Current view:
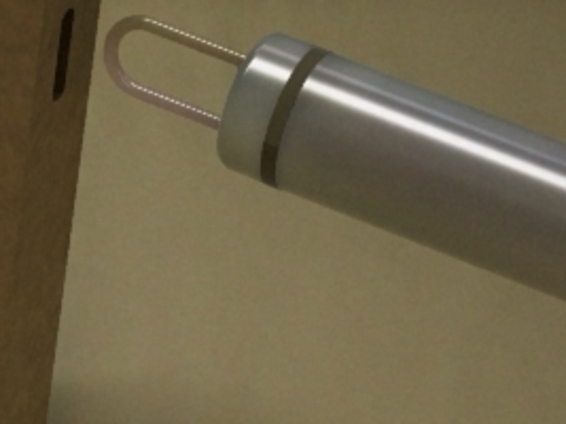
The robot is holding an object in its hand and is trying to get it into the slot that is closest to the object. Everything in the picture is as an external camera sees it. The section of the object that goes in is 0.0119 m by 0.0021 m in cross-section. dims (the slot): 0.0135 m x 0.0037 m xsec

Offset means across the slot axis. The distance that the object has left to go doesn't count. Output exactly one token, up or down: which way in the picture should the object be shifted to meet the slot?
down
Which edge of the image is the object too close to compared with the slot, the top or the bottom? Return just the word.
top
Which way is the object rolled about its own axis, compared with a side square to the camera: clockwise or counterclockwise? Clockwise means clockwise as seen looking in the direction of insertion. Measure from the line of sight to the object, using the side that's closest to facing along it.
Counterclockwise
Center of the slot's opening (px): (63, 54)
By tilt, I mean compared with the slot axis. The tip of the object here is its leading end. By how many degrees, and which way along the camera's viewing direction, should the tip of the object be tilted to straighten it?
3° away from the camera
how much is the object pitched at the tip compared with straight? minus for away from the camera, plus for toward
+3°
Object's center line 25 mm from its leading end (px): (275, 109)
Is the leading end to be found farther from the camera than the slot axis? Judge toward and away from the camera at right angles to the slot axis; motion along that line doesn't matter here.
No
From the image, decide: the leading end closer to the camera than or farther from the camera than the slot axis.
Closer
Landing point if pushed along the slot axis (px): (62, 28)
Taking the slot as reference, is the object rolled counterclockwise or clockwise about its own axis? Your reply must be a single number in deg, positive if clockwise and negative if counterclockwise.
1
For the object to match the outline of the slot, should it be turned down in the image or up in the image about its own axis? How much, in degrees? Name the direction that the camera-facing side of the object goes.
1 degree down
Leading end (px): (104, 42)
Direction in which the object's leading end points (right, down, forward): [-0.88, -0.37, 0.29]
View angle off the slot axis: 69 degrees
